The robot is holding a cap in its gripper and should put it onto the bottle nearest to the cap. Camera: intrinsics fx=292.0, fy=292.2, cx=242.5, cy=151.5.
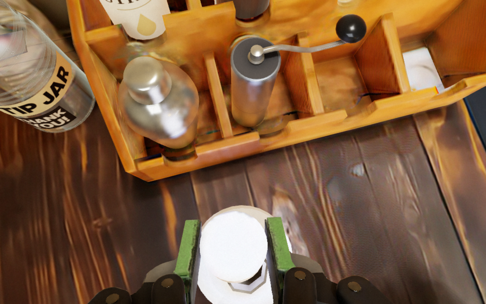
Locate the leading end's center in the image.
(234, 249)
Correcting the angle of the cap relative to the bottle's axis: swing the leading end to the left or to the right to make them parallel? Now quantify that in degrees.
Left, 1.6°
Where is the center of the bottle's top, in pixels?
(245, 269)
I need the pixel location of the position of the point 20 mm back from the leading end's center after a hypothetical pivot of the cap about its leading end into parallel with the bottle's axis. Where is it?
(234, 253)
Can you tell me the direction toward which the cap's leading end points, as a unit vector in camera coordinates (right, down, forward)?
[0.00, 0.45, 0.90]
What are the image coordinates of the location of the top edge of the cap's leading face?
(234, 219)
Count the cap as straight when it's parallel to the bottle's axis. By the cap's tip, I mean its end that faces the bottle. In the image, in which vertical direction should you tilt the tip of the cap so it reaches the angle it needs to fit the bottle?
Up
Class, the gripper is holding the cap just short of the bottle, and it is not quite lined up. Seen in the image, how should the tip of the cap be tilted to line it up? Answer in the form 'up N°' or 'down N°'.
up 12.8°
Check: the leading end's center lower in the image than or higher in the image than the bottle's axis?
Higher
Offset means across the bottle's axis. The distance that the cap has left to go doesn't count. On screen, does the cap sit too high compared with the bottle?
Yes
